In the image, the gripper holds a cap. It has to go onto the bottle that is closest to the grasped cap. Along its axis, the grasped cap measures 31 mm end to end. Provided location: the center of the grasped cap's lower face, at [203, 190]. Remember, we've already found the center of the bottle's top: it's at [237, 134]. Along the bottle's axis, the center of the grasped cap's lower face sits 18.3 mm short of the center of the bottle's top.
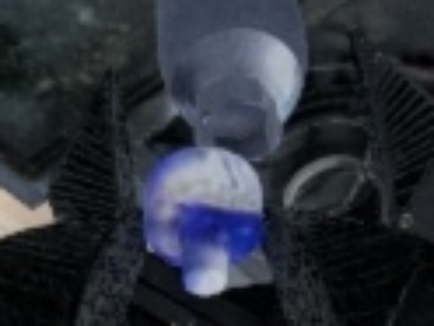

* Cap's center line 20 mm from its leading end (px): [204, 246]
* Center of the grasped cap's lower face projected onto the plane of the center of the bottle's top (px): [201, 147]
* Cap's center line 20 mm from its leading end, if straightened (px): [205, 247]

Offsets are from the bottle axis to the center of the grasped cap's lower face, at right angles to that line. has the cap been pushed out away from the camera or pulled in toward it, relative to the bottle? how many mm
pushed out away from the camera, 3.7 mm

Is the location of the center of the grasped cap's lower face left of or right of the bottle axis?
Left
